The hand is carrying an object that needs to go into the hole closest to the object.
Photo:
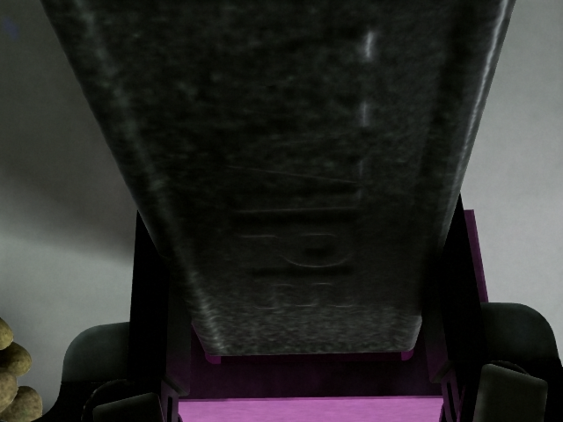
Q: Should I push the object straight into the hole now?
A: Not yet. Tilt the object's back end 5.0 degrees closer to the camera, pivoting on its leading end. Then push it straight in.
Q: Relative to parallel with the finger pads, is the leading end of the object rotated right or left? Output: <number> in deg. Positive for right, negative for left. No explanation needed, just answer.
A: -0.1
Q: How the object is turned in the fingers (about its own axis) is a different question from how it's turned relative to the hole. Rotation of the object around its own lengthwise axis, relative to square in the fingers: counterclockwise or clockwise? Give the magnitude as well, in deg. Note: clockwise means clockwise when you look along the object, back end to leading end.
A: clockwise, 1.5 degrees
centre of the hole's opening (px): [307, 298]
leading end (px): [307, 296]
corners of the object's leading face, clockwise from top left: [213, 245], [401, 238], [414, 353], [205, 358]
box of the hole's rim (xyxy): [204, 238, 414, 364]
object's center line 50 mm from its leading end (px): [298, 178]
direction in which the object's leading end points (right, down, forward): [0.07, 0.54, 0.84]
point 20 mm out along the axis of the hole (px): [304, 267]
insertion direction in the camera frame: [0.07, 0.47, 0.88]
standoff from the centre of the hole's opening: 2.3 mm
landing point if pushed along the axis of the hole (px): [307, 299]
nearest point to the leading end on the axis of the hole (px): [306, 295]
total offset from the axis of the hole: 0.2 mm
